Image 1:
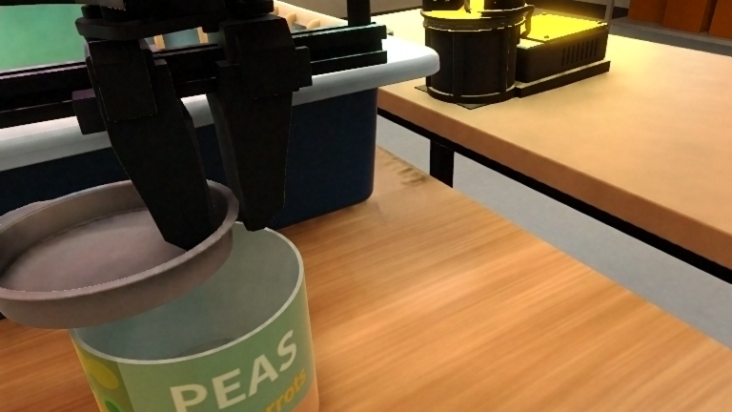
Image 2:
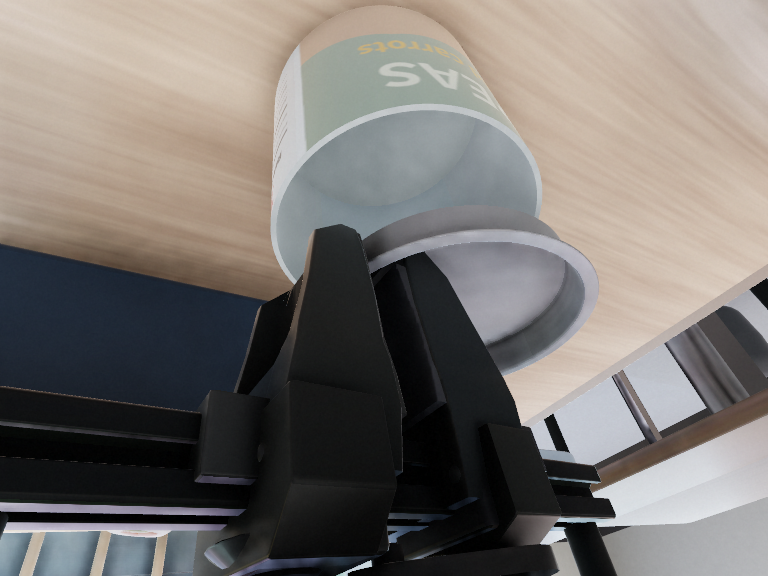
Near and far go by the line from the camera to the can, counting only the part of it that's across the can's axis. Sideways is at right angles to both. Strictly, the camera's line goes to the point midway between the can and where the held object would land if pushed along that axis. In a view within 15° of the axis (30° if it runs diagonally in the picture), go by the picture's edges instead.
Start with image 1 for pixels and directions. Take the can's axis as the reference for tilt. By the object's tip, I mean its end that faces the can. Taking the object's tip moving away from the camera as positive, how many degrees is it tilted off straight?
-5°

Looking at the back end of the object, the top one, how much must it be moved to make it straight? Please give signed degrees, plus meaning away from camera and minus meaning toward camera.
-5°

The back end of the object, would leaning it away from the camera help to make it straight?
No

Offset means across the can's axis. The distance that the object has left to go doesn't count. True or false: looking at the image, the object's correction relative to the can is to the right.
True
